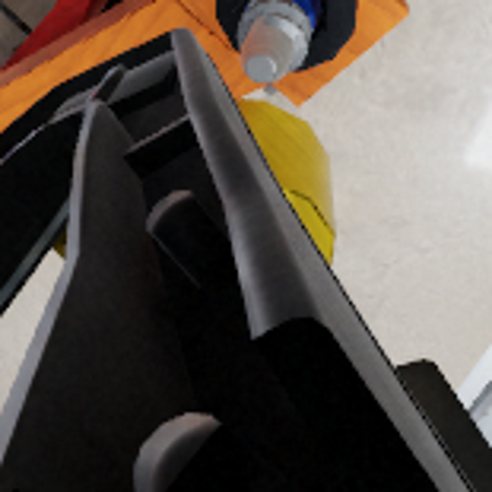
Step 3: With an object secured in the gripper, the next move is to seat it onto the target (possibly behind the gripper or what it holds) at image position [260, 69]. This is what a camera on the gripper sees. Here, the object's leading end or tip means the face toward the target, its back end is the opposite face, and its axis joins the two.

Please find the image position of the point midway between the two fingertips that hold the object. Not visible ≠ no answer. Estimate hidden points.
[272, 259]

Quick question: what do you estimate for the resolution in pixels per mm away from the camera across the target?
5.7

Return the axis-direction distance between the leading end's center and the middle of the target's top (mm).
26.3

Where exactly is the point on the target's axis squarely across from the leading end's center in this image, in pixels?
[222, 167]

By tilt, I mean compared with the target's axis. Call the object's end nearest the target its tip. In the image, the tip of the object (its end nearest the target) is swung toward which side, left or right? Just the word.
left

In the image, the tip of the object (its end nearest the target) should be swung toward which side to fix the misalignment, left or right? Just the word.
right

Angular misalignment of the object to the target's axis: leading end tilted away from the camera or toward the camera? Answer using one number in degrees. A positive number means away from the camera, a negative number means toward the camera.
-2
